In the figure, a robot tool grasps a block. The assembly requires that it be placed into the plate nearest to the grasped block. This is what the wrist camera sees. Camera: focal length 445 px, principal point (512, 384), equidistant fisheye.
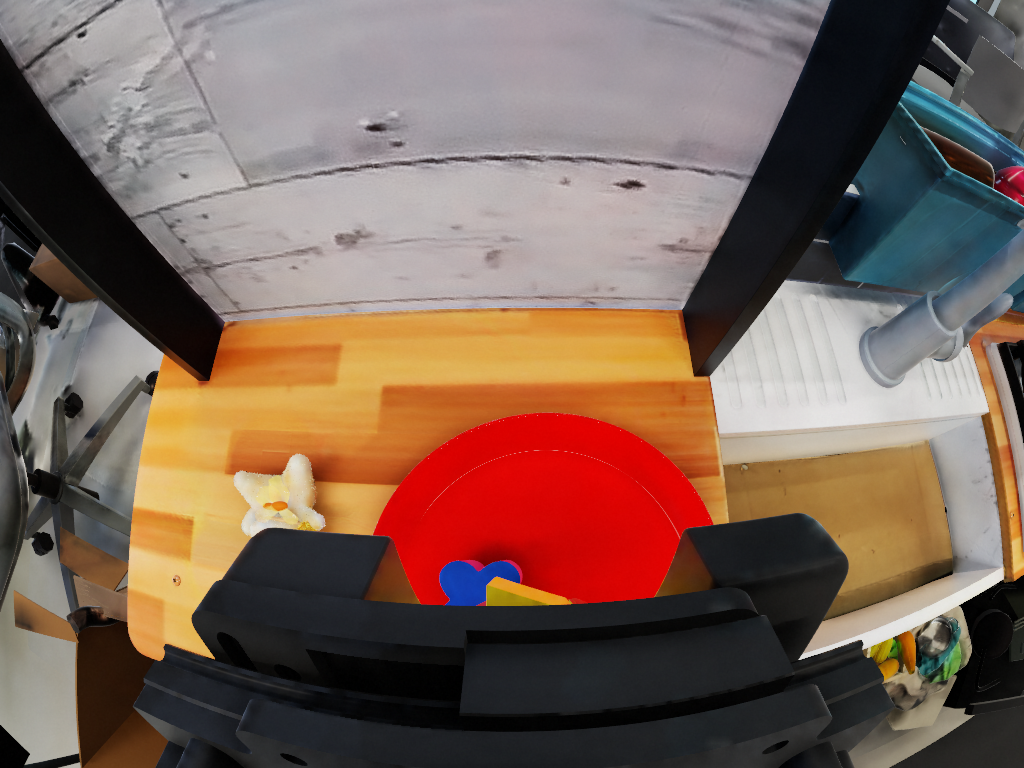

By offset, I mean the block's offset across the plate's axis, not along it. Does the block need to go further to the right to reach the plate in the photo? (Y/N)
Y
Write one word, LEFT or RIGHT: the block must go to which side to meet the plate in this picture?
RIGHT
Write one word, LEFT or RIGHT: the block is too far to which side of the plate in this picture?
LEFT
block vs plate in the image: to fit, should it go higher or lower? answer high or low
high
